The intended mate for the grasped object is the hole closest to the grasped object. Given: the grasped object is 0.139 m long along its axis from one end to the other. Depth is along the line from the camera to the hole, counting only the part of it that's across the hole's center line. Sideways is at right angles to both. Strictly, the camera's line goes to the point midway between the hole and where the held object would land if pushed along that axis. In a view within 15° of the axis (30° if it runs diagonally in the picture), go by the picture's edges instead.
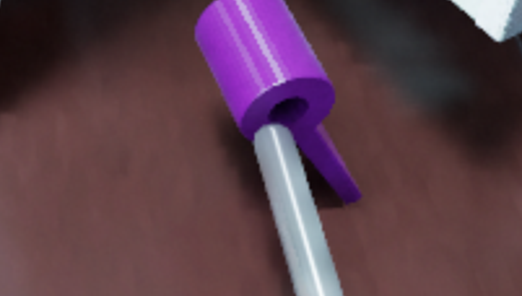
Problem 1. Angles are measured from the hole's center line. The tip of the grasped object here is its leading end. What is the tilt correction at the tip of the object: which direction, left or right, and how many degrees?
Left, 7.5°

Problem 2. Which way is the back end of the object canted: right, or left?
It's canted left.

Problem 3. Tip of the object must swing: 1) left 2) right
1

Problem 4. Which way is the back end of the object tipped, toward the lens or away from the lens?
Toward the lens

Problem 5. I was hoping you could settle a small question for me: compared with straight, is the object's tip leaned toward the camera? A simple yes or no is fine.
No

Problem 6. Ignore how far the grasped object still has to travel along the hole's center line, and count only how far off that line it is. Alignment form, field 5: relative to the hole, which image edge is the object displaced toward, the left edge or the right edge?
Left edge
